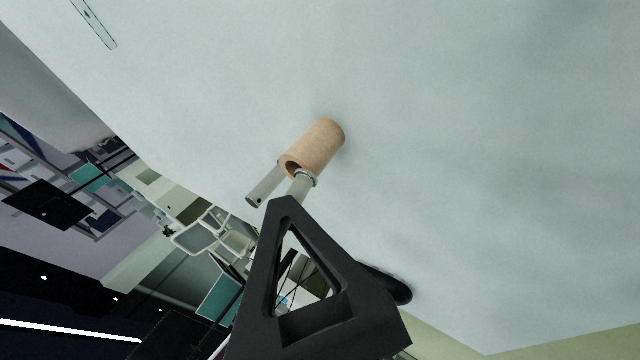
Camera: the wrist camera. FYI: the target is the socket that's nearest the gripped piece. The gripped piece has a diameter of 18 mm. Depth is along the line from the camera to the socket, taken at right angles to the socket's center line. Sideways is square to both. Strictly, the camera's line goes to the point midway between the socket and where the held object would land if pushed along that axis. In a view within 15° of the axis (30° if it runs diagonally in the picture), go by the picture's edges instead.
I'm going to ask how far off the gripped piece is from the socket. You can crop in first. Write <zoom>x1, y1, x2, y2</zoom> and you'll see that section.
<zoom>250, 120, 350, 220</zoom>
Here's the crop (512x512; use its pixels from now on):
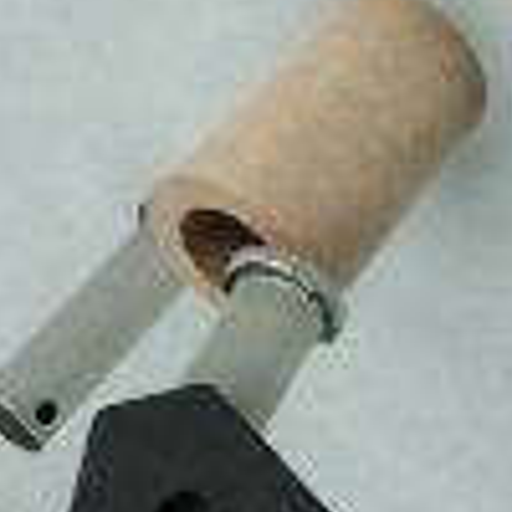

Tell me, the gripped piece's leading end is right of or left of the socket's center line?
Right

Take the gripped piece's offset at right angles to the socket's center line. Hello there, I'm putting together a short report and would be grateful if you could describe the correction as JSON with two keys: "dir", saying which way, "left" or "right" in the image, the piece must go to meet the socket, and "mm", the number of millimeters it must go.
{"dir": "left", "mm": 9}

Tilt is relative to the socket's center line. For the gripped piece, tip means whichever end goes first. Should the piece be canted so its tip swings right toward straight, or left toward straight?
Right

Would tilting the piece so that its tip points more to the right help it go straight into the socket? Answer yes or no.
yes

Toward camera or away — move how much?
14 mm away from the camera.

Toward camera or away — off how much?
14 mm toward the camera.
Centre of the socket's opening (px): [234, 260]
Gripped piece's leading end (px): [289, 290]
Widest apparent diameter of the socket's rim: 135 px
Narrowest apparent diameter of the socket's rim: 66 px
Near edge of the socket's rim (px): [256, 232]
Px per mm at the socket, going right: 6.7
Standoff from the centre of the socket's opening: 6 mm
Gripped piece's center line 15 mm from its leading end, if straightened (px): [225, 367]
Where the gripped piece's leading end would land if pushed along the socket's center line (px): [312, 262]
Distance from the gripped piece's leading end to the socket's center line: 16 mm
